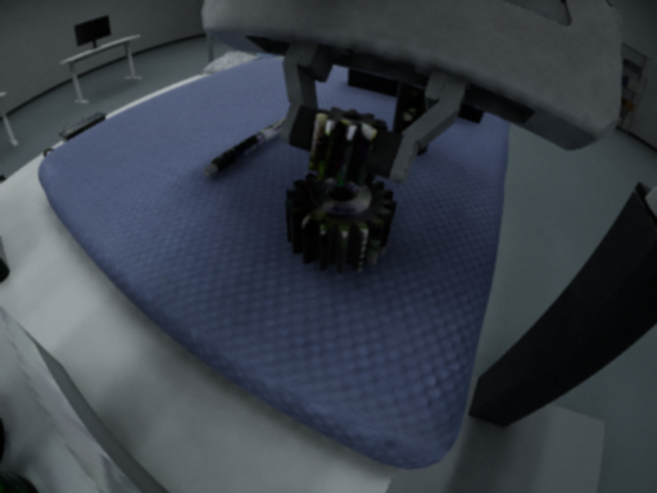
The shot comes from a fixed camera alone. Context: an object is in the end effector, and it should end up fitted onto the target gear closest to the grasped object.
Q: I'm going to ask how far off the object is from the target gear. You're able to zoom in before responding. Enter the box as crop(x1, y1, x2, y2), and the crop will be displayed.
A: crop(250, 120, 380, 250)
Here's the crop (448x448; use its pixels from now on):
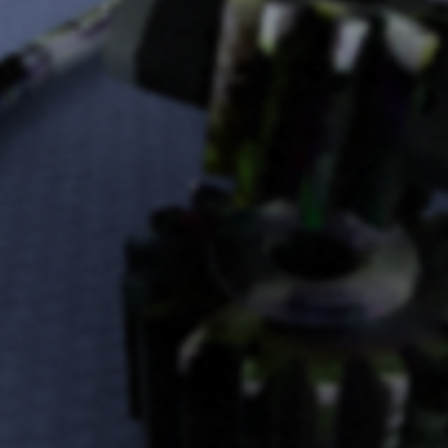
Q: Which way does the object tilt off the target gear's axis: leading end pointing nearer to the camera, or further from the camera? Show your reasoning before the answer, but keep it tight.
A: Leading end at [317, 175]
20 mm back along its center line: [347, 30]
If it were straight, that would be at [329, 34]
The difference has a component of 6.3 px further from the camera
At about 3.22 px/mm, that's 6.3 / 3.22 = 2.0 mm
Its top leans asin(2.0 / 20) = 6° that way, so its leading end points nearer to the camera
=> nearer
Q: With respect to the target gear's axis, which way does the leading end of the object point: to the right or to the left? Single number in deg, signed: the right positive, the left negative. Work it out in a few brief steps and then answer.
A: Leading end at [317, 175]
20 mm back along its center line: [347, 30]
If it were straight, that would be at [329, 34]
The difference has a component of 17.5 px to the right
At about 8.5 px/mm, that's 17.5 / 8.5 = 2.1 mm
Its top leans asin(2.1 / 20) = 6° that way, so its leading end points to the left
=> -6
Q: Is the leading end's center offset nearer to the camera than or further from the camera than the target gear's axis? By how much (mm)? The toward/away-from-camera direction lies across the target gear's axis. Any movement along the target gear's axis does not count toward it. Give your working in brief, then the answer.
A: Leading end at [317, 175], target gear at [315, 248]
Gap along the axis ≈ 8.7 mm
Pushed straight on, it lands at [313, 231]
Its miss has a component of 17.0 px further from the camera
Scale that way ≈ 4.27 px/mm
Offset = 17.0 / 4.27 = 4.0 mm
=> further, 4.0 mm
